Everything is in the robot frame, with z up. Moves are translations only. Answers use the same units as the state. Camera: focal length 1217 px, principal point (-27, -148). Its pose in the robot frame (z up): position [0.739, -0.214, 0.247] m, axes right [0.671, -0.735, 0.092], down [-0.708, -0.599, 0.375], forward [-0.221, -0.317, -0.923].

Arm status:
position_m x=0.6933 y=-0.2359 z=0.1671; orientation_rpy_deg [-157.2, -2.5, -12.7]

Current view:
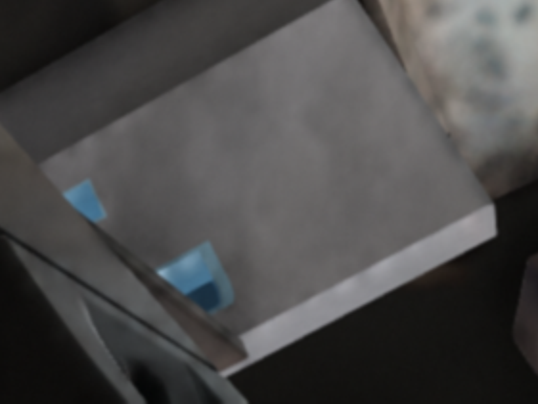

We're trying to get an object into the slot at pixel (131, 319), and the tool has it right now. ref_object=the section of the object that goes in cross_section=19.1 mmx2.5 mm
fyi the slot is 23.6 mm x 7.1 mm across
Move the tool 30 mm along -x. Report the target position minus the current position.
x=-0.0300 y=0.0000 z=0.0000
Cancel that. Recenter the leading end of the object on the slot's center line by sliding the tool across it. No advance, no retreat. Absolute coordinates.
x=0.6920 y=-0.2291 z=0.1582
